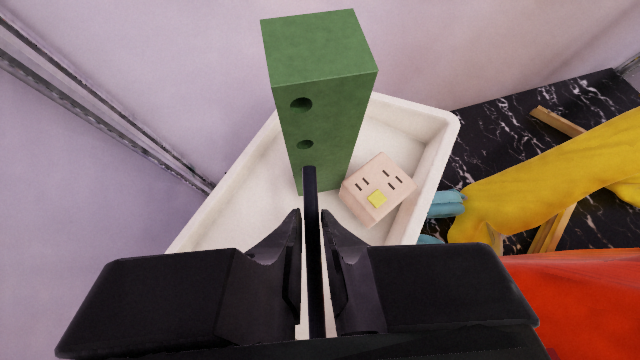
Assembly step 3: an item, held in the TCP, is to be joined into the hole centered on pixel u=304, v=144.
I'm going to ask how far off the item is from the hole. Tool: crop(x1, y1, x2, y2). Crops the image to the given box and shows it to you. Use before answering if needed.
crop(260, 110, 360, 210)
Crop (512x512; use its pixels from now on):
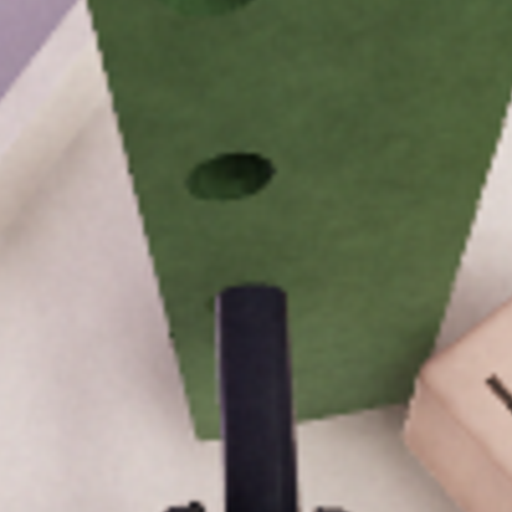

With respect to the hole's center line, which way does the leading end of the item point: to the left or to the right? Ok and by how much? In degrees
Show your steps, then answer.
Leading end at x=251, y=296
20 mm back along its center line: x=258, y=437
If it were straight, that would be at x=280, y=431
The difference has a component of 22.6 px to the left
At about 7.55 px/mm, that's 22.6 / 7.55 = 3.0 mm
Its back end leans asin(3.0 / 20) = 9° that way, so its leading end points to the right
Answer: 9° right

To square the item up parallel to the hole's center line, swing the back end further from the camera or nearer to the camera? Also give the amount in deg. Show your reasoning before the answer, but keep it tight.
If it were straight, the item would be seen about 65° from end-on
It's seen about 70° from end-on
Its back end leans 70 - 65 = 5° further from the camera, so its leading end points nearer to the camera
Answer: 5° nearer

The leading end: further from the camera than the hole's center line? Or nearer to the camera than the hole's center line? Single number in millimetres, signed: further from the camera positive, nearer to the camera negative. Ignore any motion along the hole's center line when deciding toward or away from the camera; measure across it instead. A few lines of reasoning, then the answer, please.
Leading end at x=251, y=296, hole at x=230, y=178
Gap along the axis ≈ 9.3 mm
Pushed straight in, it lands at x=238, y=237
Its miss has a component of 60.0 px further from the camera
Scale that way ≈ 3.67 px/mm
Offset = 60.0 / 3.67 = 16.3 mm
Answer: +16.3
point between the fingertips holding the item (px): x=259, y=494
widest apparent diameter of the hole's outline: 91 px
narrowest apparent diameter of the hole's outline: 46 px
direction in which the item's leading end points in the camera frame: [-0.06, -0.96, 0.29]
